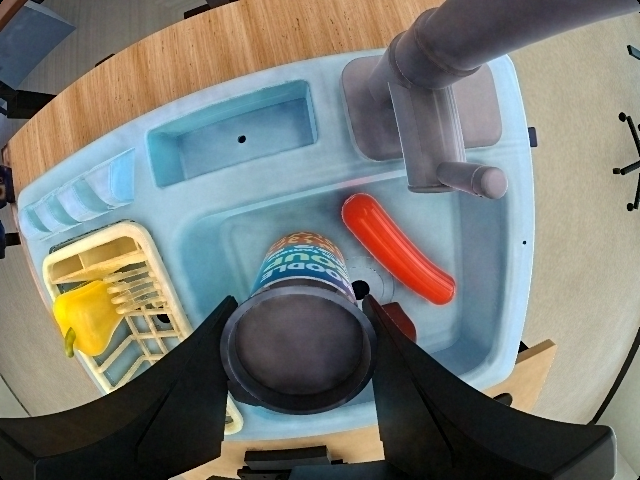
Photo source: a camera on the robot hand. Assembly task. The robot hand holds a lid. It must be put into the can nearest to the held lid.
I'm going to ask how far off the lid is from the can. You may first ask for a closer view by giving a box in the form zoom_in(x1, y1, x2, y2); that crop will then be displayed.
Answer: zoom_in(160, 230, 360, 430)
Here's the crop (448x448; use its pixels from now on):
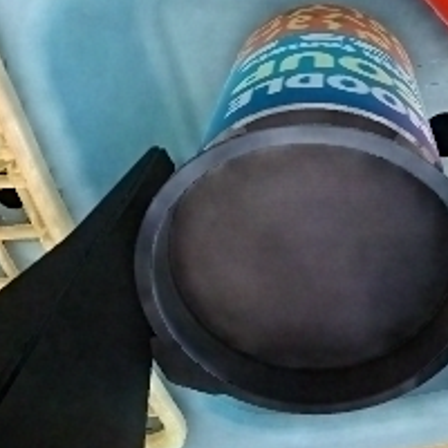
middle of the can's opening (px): (316, 227)
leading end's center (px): (312, 260)
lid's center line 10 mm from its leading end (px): (311, 288)
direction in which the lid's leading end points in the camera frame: [-0.04, -0.18, 0.98]
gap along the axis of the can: 16.1 mm

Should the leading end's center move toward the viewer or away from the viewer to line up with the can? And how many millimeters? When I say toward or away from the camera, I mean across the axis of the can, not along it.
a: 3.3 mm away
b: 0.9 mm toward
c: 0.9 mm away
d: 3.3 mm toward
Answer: a

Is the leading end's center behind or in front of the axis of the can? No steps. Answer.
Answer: in front

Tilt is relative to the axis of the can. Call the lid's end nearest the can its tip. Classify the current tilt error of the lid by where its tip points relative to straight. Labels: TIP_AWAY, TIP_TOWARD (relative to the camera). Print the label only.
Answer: TIP_AWAY

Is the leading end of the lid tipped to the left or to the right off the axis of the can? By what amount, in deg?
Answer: 0.1° left
